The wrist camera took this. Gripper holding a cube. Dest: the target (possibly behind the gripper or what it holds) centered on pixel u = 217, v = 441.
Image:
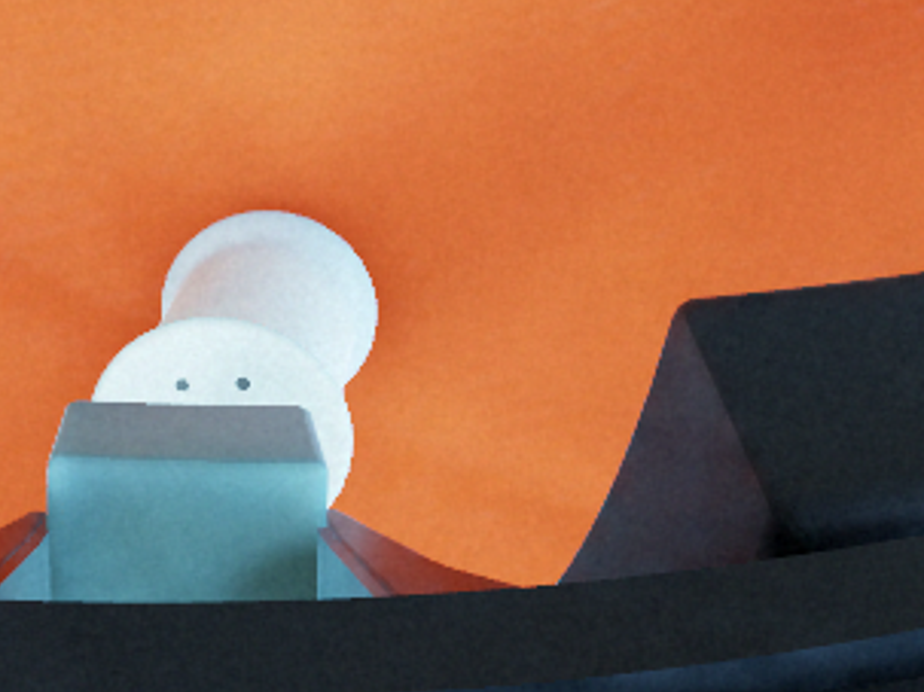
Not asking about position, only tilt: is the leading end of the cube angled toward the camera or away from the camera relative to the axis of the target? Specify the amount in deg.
Away, 10°

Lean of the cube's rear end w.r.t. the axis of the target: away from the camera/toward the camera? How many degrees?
Toward, 10°
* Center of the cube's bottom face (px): [185, 511]
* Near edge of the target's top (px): [262, 327]
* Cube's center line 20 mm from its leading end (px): [185, 574]
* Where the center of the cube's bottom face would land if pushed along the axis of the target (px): [215, 437]
